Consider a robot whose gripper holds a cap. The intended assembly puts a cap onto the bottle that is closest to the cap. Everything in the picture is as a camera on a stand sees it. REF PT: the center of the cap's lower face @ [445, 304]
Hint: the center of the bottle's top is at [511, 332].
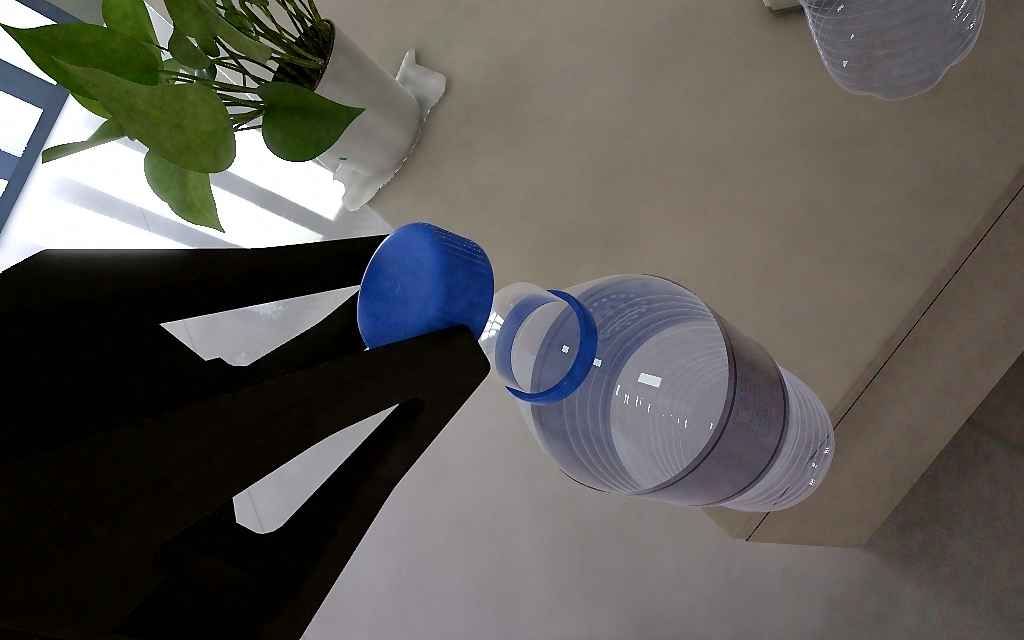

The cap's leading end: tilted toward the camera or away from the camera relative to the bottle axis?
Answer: toward
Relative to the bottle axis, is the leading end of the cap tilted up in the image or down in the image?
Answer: up
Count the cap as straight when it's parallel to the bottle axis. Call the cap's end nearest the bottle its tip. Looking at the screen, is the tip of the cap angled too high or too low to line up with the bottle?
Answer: Too high
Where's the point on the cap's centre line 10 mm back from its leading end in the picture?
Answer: [408, 291]
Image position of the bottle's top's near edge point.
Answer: [549, 348]
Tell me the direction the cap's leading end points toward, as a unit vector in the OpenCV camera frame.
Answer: [0.67, 0.24, 0.70]
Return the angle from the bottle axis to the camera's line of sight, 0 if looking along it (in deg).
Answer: 43°
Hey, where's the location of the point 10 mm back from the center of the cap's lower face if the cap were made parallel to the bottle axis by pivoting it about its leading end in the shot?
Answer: [410, 289]
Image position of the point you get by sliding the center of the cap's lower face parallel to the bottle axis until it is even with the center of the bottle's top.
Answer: [511, 332]
